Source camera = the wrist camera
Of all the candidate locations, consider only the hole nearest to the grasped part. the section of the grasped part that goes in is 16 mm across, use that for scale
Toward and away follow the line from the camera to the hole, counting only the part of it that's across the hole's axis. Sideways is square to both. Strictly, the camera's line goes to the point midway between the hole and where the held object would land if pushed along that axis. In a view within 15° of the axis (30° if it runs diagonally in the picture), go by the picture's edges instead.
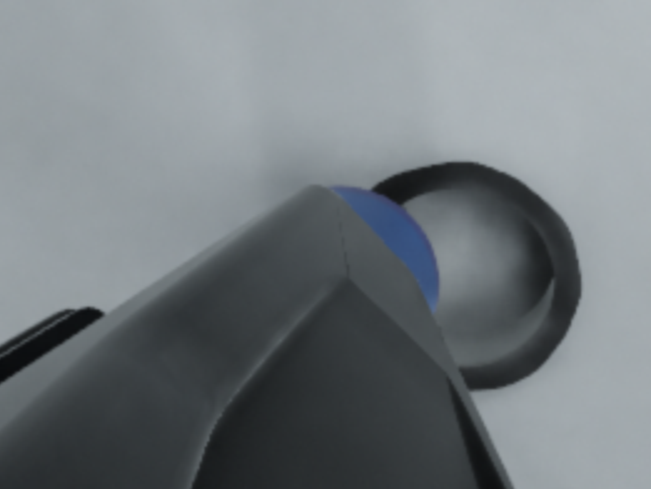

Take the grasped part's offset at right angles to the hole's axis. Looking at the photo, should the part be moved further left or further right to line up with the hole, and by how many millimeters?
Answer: Further right, 9.0 mm
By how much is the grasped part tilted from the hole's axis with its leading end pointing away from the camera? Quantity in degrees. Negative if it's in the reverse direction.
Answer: +3
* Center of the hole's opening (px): (457, 280)
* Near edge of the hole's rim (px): (495, 196)
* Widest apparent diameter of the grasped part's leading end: 190 px
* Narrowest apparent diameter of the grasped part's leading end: 176 px
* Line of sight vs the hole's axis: 22°
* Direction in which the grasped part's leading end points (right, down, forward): [0.22, -0.23, 0.95]
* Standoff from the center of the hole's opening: 7.8 mm
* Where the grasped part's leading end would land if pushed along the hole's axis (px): (363, 246)
